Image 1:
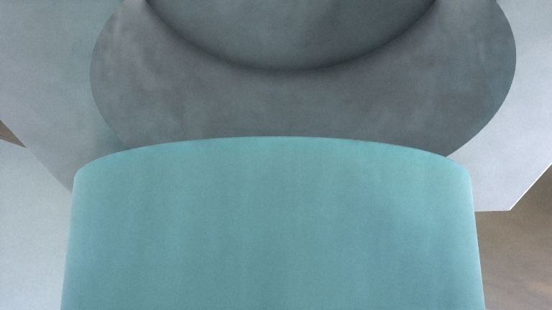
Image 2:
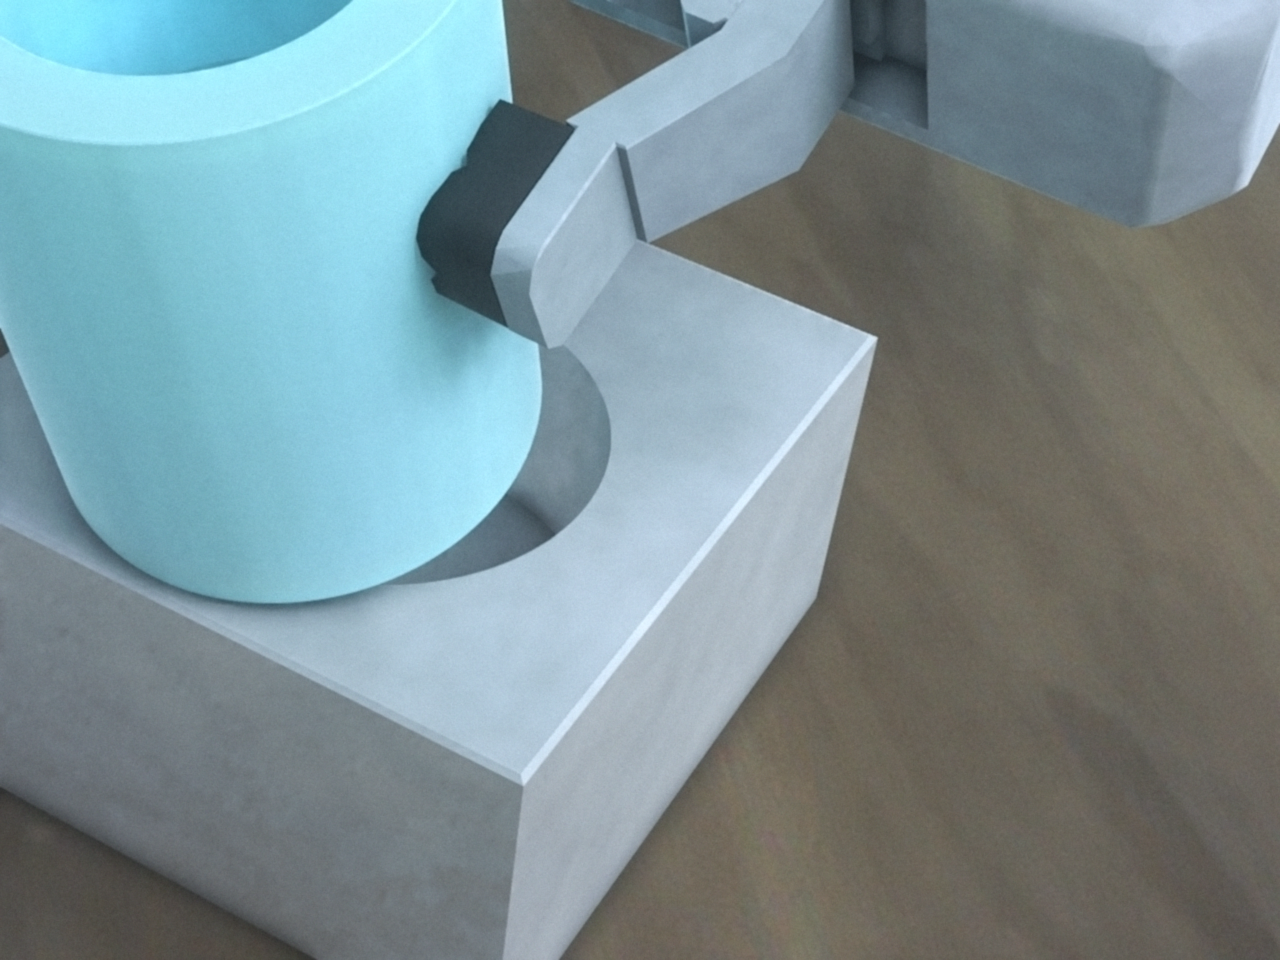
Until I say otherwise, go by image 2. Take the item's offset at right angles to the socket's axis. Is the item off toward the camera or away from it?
toward
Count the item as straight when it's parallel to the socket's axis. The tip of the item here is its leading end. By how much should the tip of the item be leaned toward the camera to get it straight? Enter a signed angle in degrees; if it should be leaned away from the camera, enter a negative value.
12°
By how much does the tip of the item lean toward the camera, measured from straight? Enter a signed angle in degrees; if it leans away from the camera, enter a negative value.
-12°
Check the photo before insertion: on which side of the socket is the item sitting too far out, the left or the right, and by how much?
The left, 10.4 mm
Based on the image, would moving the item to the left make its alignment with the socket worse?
Yes
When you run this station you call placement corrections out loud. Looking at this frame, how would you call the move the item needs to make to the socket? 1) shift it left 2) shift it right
2
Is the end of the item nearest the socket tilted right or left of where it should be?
right
